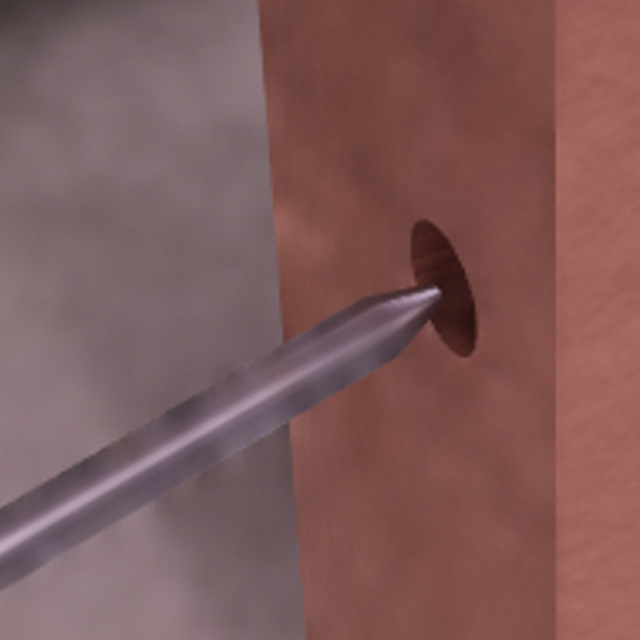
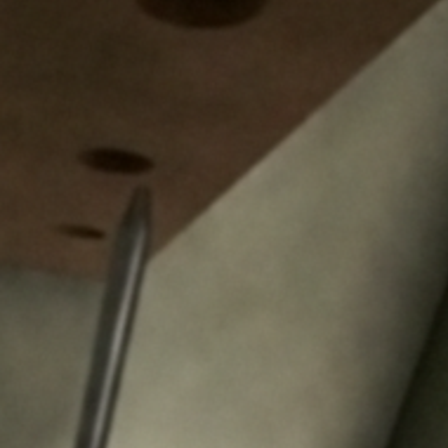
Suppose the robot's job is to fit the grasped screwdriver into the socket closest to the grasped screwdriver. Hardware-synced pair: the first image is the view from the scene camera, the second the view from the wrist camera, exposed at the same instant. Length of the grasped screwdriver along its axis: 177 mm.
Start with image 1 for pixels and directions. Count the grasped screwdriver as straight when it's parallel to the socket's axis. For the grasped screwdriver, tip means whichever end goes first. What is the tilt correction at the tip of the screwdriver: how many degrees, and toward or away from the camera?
5° away from the camera

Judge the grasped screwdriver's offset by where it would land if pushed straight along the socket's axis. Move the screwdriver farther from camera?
Yes

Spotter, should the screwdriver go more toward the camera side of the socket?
No

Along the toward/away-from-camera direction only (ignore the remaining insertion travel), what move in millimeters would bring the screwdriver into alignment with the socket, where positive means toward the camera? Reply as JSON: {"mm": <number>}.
{"mm": -4.7}

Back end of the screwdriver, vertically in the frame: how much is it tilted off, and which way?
10°, down

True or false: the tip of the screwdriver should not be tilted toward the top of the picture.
True
